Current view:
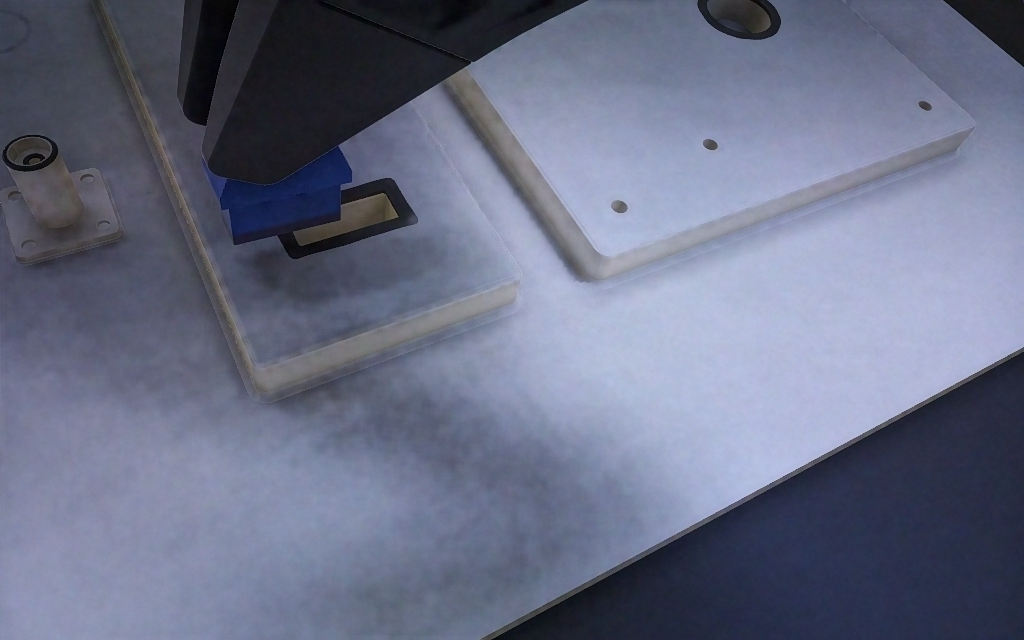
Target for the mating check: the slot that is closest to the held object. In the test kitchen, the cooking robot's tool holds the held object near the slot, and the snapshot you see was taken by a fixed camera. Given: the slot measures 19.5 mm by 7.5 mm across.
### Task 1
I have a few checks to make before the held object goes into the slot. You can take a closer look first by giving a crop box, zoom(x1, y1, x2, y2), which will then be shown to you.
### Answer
zoom(50, 70, 430, 450)
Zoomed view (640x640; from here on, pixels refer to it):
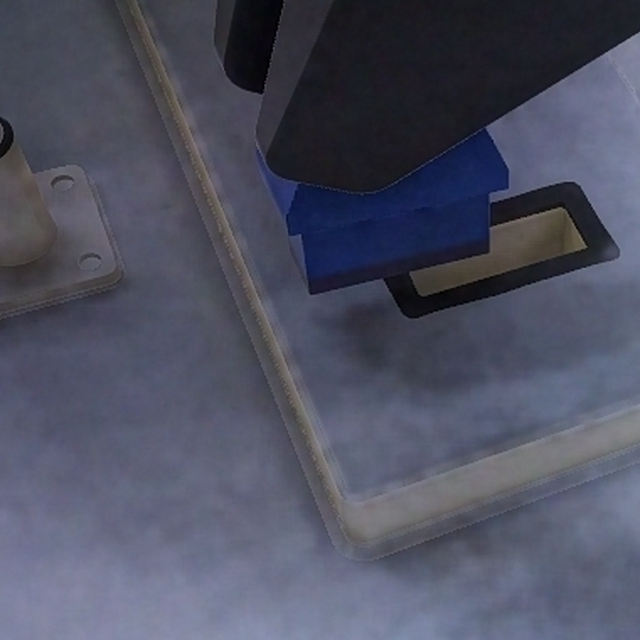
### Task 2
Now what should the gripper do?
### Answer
Swing the held object's rear end 3° left and 6° toward the camera, pivoting on its leading end. Shift the held object 10.5 mm right and 4.7 mm away from the camera. Then guide it straight in.
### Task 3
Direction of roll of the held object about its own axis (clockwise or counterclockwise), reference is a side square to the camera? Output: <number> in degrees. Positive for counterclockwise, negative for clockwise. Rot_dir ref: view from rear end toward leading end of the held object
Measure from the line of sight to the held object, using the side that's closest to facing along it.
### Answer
16
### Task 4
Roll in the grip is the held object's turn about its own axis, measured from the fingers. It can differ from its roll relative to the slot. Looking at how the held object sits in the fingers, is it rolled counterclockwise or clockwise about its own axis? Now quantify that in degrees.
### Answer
0°
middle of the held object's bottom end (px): [391, 252]
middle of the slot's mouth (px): [494, 247]
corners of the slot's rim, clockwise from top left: [395, 247], [563, 200], [591, 247], [419, 298]
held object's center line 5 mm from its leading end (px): [388, 215]
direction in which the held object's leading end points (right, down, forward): [-0.17, 0.63, 0.75]
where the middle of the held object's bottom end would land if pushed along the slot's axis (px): [396, 287]
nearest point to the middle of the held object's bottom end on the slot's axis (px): [492, 211]
